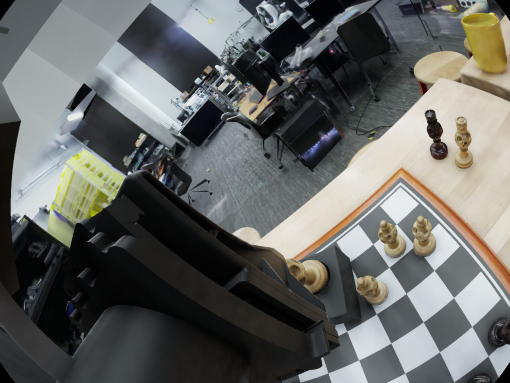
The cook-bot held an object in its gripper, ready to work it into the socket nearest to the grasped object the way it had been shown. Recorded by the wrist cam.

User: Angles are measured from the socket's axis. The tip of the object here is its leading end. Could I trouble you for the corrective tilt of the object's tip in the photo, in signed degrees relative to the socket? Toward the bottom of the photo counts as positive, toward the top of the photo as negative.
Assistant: +10°

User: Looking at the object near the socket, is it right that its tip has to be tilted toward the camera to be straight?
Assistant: Yes

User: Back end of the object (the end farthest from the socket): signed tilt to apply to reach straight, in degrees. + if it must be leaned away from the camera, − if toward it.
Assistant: 13°

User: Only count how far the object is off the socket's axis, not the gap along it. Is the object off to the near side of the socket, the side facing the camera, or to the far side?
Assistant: near

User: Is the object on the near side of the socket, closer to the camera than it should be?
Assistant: Yes

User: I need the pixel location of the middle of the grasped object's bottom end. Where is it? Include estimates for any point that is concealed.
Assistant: x=312, y=276

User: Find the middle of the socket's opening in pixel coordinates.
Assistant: x=313, y=278

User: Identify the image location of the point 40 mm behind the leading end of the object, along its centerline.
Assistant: x=295, y=276

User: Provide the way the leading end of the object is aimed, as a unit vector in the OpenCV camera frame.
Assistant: [0.63, 0.35, 0.70]

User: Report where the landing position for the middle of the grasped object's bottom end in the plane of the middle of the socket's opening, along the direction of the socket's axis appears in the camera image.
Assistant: x=315, y=278

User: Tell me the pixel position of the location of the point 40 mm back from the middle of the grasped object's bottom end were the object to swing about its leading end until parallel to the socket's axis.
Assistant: x=291, y=265
